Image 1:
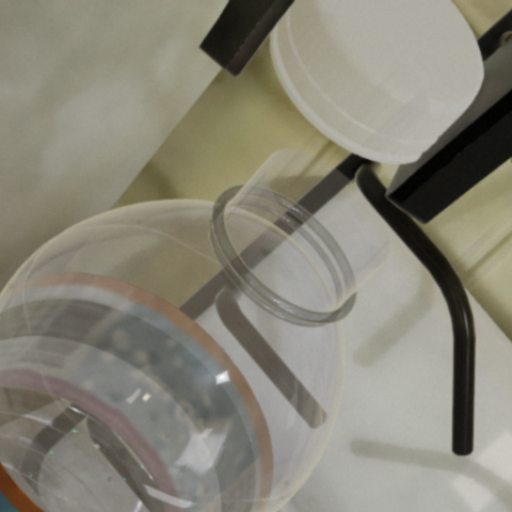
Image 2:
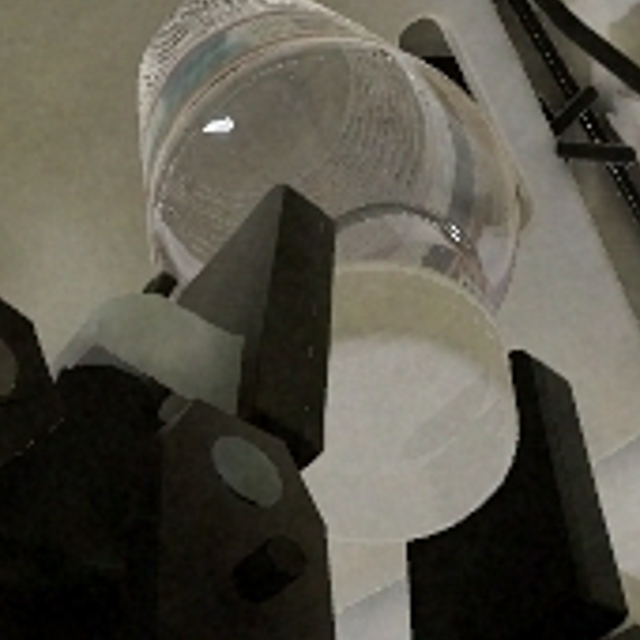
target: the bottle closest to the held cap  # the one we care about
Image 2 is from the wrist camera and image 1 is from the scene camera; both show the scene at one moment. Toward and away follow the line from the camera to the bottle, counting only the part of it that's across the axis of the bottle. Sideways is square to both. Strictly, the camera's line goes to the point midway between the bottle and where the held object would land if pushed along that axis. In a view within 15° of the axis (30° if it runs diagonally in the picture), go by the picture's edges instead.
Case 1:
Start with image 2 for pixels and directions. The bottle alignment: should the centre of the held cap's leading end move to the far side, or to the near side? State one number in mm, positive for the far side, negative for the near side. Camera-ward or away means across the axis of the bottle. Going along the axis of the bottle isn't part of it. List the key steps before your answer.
Image 2: leading end at (373, 375), bottle at (386, 304)
Image 1: leading end at (359, 81), bottle at (290, 249)
Let g be the gap along the axis, d the offset away from image 2's camera, and s the offset to the right in image 2
s ≈ -5.7 mm
In image 2 it looks 5.6 mm out along the axis: 0.43 g + 0.9 d + 0.04 s = 5.6
In image 1 it looks 24.5 mm out along the axis: 0.86 g - 0.11 d + 0.5 s = 24.5
Solving: g = 30.8 mm, d = -8.2 mm
Answer: 8.2
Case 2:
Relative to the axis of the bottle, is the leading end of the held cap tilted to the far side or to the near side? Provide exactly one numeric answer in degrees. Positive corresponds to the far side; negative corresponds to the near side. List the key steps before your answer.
Leading end at (373, 375)
10 mm back along its center line: (374, 433)
If it were straight, that would be at (397, 418)
The difference has a component of 3.7 px to the far side
At about 8.67 px/mm, that's 3.7 / 8.67 = 0.4 mm
Its tail end leans asin(0.4 / 10) = 2° that way, so its leading end points to the near side
Answer: -2
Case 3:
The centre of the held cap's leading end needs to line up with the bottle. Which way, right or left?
Right
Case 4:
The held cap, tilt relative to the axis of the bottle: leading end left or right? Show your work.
Leading end at (373, 375)
10 mm back along its center line: (374, 433)
If it were straight, that would be at (397, 418)
The difference has a component of 27.1 px left
At about 10.24 px/mm, that's 27.1 / 10.24 = 2.6 mm
Its tail end leans asin(2.6 / 10) = 15° that way, so its leading end points right
Answer: Right
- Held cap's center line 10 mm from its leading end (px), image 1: (396, 35)
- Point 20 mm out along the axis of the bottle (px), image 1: (367, 169)
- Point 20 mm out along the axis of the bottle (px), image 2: (426, 364)
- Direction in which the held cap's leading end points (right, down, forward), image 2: [-0.01, -0.32, 0.95]
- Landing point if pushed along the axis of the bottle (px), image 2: (321, 277)
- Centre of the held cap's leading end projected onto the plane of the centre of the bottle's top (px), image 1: (238, 217)
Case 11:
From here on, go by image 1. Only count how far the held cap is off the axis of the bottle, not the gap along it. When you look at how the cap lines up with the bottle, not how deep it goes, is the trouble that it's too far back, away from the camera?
No
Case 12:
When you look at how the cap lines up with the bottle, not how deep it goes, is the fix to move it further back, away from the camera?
Yes
